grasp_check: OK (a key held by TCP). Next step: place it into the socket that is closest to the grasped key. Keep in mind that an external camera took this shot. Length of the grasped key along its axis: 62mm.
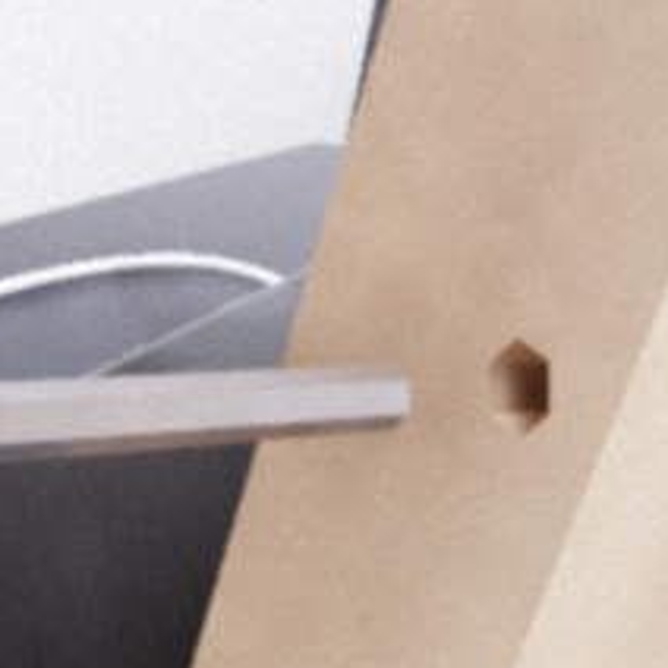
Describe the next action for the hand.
Tilt the key's rear end 6° toward the camera, pivoting on its leading end. Move the key 0.0037 m away from the camera. Then slide it straight in.
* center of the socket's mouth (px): (518, 388)
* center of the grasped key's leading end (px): (392, 397)
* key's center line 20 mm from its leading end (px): (100, 415)
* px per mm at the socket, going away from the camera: 9.2
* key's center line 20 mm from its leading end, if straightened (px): (116, 413)
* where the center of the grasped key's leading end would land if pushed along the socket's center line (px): (553, 387)
